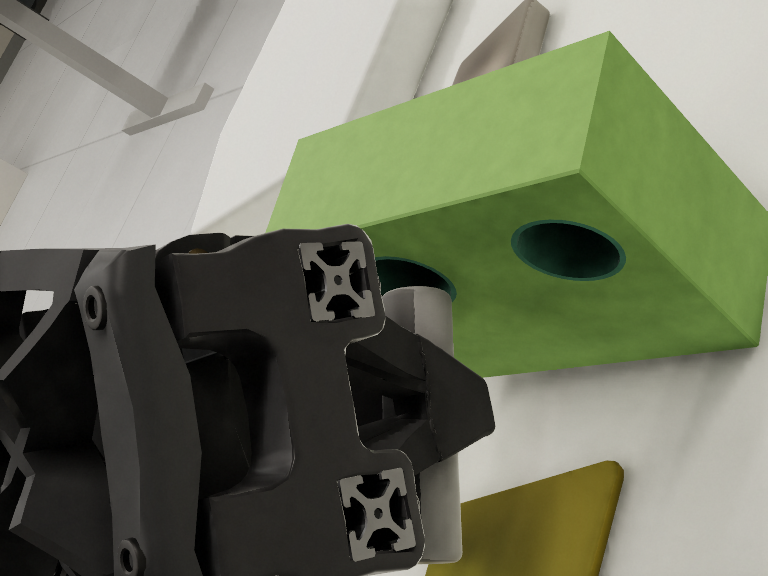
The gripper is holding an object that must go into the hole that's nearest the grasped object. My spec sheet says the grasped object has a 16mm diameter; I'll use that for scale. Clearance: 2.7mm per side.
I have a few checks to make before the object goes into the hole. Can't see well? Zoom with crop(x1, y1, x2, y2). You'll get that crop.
crop(220, 80, 650, 510)
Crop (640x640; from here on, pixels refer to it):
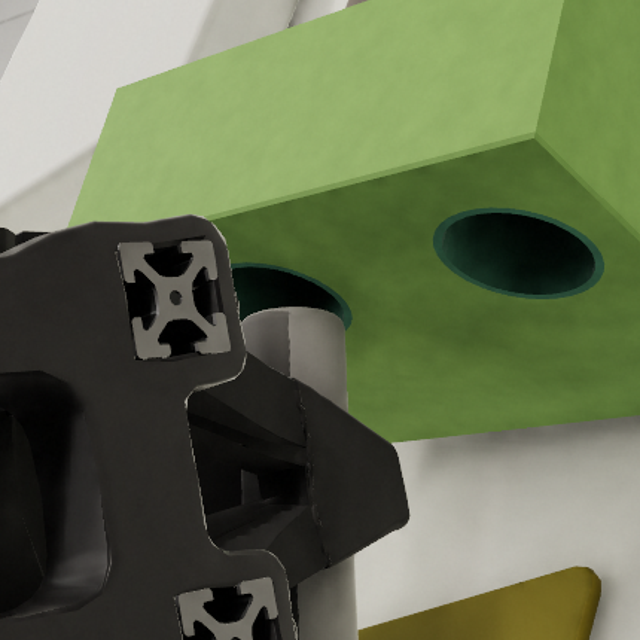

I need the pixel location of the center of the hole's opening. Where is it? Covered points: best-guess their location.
(277, 302)

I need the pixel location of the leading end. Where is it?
(290, 318)

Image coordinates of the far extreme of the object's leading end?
(284, 332)

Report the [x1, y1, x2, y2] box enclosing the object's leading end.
[238, 303, 343, 332]

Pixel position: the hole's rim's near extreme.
(285, 271)

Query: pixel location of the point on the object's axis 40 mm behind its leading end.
(299, 584)

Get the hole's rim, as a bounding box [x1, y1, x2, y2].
[211, 267, 344, 336]

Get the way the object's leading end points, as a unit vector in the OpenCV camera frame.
[-0.02, -0.96, 0.28]

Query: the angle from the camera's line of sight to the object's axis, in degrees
74°

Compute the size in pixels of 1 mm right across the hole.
6.4

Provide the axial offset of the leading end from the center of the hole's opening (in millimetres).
6 mm

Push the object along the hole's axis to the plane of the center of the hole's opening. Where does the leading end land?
(299, 286)

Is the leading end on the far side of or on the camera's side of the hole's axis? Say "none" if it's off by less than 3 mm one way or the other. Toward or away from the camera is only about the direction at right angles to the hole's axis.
camera's side

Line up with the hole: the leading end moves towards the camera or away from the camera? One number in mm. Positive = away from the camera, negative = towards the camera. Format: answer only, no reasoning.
7

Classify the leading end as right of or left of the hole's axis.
right

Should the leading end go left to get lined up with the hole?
yes

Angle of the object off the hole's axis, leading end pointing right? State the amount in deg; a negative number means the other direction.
-17

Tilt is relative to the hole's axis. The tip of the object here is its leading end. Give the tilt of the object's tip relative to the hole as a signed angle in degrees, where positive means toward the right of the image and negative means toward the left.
-17°

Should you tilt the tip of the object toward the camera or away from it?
away
